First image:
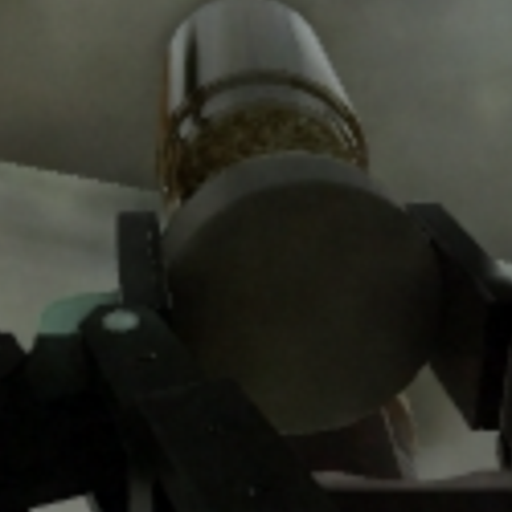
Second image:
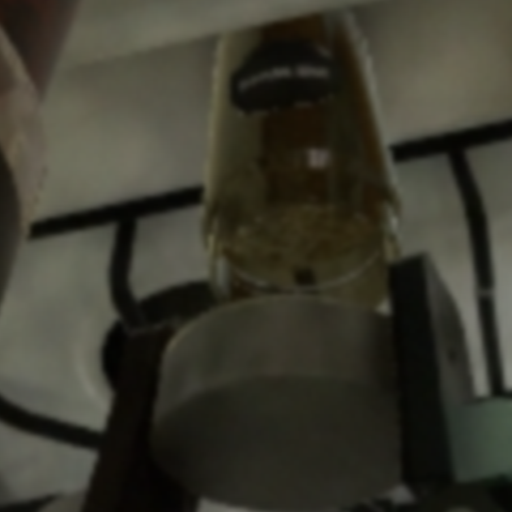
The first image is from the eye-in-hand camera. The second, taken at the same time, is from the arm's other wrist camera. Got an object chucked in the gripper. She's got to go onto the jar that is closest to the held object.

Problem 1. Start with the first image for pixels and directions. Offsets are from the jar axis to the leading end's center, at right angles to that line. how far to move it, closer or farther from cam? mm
closer, 4.2 mm
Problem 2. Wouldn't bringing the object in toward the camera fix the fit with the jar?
Yes
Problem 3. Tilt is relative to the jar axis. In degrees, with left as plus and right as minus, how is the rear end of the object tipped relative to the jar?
-7°
